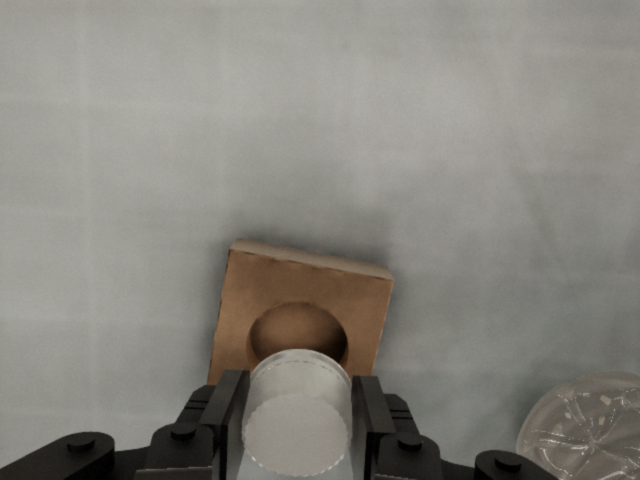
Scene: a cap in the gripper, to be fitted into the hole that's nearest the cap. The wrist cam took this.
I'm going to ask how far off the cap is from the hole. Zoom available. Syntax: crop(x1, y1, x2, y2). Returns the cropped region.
crop(200, 200, 480, 480)
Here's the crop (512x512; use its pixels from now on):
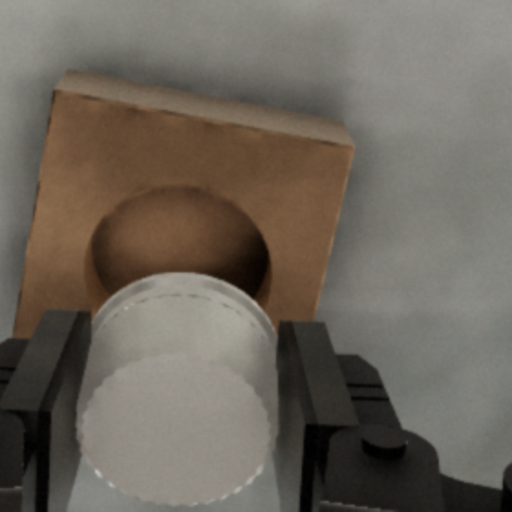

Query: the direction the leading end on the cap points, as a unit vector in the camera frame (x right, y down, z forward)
[0.01, -0.30, 0.96]

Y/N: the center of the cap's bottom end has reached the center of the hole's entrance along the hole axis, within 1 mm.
no

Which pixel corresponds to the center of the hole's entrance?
(178, 274)

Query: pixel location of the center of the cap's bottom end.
(183, 359)

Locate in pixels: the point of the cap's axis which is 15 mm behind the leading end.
(178, 418)

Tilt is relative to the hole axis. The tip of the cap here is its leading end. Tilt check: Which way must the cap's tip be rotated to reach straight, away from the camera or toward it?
The tip must be rotated 5° away from the camera.

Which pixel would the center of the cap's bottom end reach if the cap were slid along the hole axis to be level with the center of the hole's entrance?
(187, 295)

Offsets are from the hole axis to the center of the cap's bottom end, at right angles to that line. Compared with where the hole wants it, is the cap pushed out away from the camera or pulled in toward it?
Pushed out

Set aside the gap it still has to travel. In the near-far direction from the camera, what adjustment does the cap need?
Move it nearer the camera.

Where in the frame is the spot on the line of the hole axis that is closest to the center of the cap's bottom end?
(172, 335)
